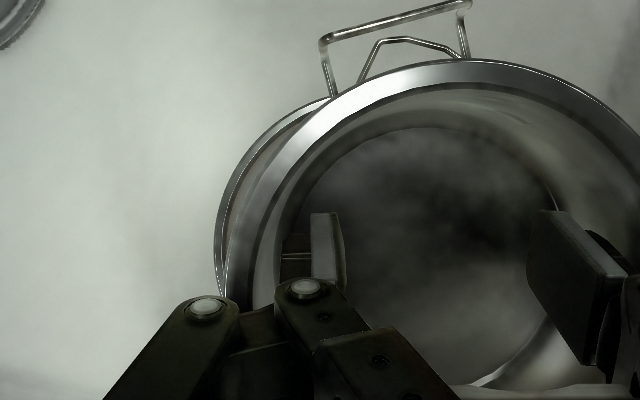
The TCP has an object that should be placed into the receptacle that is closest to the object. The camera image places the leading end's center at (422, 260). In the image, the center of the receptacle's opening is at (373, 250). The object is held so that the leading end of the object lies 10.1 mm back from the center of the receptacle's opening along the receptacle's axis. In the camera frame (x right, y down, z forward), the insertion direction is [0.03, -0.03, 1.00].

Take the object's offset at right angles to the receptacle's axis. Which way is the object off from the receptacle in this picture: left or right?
right
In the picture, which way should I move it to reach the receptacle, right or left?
left
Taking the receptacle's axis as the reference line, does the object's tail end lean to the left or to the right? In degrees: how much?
Right, 2.8 degrees
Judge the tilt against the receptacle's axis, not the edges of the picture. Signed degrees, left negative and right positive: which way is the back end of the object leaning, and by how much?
+2.8°
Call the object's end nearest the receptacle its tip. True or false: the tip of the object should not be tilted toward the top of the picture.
True
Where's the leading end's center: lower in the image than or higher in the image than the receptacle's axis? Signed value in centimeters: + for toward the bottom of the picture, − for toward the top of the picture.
0.15
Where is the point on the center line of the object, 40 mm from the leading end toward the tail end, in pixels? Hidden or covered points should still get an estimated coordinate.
(455, 294)
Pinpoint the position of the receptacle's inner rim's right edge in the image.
(524, 251)
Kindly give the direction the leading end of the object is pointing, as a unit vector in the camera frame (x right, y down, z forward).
[-0.02, -0.09, 1.00]
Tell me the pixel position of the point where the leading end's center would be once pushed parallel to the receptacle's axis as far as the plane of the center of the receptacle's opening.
(418, 256)
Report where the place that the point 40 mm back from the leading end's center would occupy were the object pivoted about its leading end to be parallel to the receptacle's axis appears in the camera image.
(447, 283)
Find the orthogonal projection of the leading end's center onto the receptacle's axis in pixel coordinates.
(375, 254)
